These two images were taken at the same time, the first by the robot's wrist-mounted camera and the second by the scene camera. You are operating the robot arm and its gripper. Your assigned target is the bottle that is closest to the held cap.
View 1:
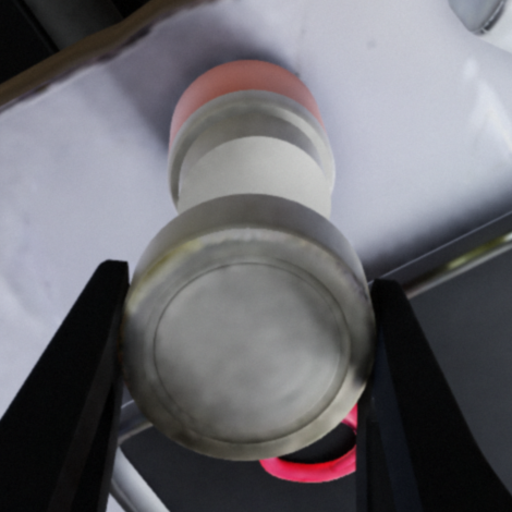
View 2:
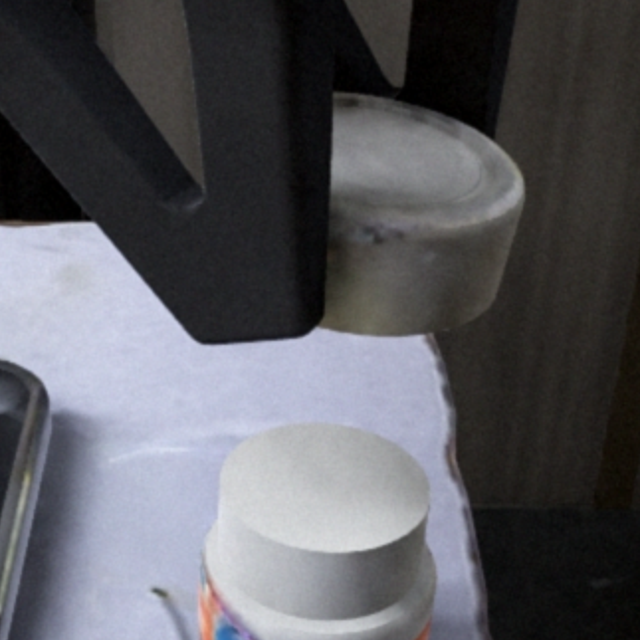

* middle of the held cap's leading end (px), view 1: (249, 307)
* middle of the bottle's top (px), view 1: (255, 209)
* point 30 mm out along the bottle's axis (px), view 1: (264, 312)
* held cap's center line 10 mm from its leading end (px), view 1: (246, 344)
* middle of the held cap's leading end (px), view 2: (345, 258)
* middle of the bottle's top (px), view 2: (324, 483)
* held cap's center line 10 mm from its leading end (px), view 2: (361, 172)
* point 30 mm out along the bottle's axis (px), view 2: (336, 255)
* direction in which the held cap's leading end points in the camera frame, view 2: [-0.09, 0.83, 0.55]
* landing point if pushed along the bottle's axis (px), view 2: (332, 475)
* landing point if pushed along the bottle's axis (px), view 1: (243, 208)
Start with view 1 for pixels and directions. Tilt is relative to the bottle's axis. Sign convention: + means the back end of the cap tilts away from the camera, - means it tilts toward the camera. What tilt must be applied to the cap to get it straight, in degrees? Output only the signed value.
+6
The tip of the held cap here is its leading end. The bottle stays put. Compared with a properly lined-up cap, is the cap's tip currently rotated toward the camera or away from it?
The tip is rotated 6° away from the camera.
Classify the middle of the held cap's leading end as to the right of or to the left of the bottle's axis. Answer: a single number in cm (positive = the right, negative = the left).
-0.19
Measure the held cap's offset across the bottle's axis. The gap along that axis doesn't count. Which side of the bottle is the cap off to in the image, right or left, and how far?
Left, 1.9 mm
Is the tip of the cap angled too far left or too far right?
Too far right
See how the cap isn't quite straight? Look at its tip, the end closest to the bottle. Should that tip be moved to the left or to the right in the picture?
Left
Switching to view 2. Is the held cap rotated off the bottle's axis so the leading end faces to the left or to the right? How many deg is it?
6° left
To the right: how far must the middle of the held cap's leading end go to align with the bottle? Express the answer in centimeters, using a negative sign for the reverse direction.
-0.09
